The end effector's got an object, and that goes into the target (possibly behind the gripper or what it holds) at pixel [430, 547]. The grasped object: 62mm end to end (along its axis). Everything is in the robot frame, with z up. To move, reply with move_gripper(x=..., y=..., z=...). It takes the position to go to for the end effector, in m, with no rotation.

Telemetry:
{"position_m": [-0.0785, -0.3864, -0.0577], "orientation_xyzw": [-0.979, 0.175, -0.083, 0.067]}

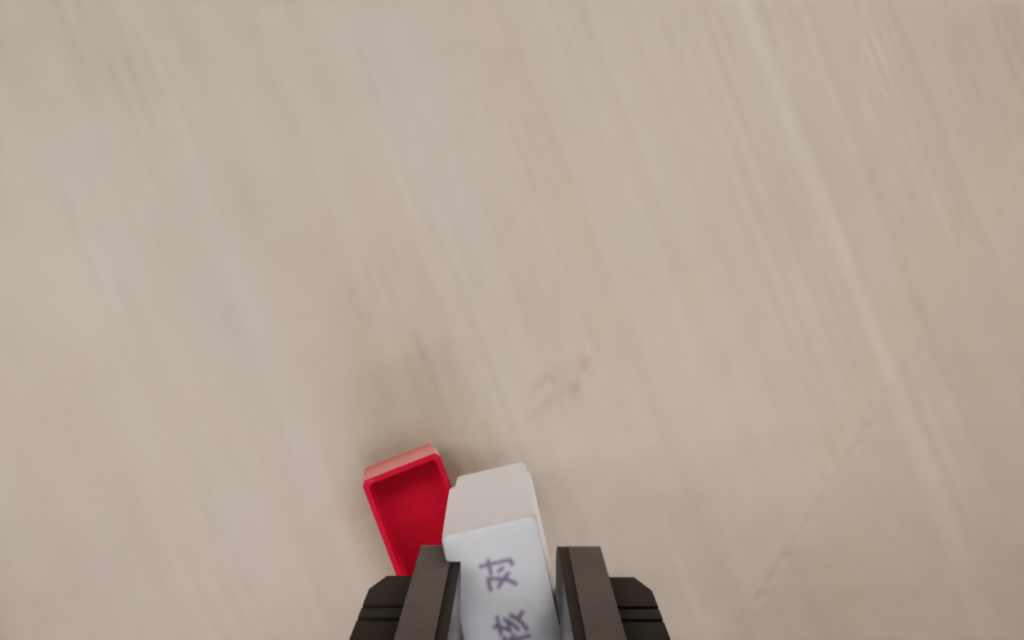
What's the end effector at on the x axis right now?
-0.0785 m
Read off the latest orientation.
[-0.979, 0.175, -0.083, 0.067]
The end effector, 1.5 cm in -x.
move_gripper(x=-0.0935, y=-0.3864, z=-0.0577)
